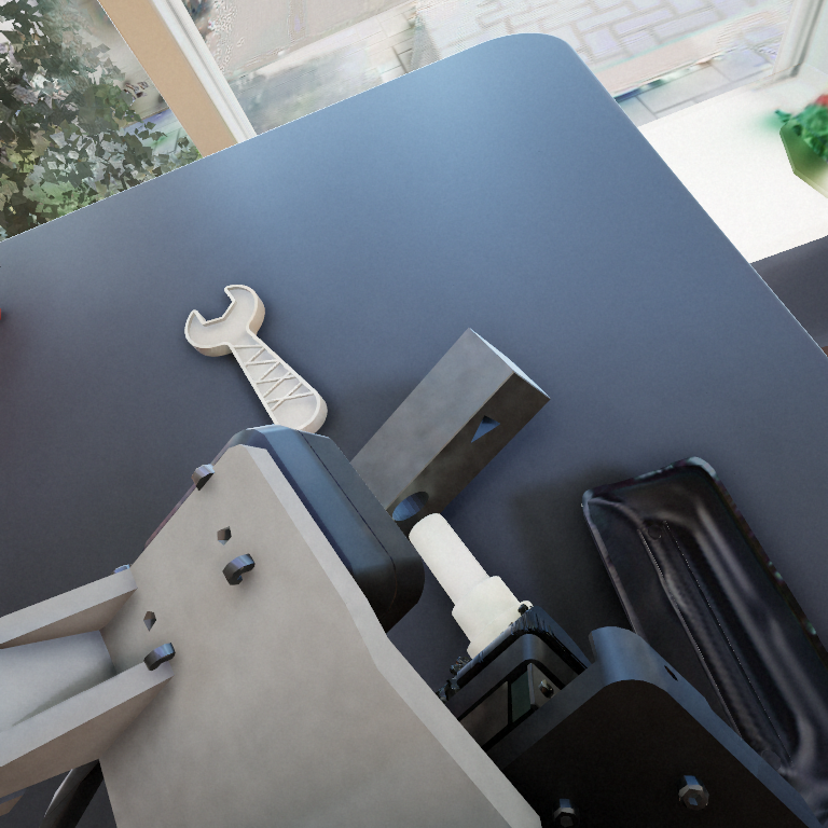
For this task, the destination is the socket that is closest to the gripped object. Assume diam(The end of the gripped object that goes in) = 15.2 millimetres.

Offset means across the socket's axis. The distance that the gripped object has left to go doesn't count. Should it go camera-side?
Yes.
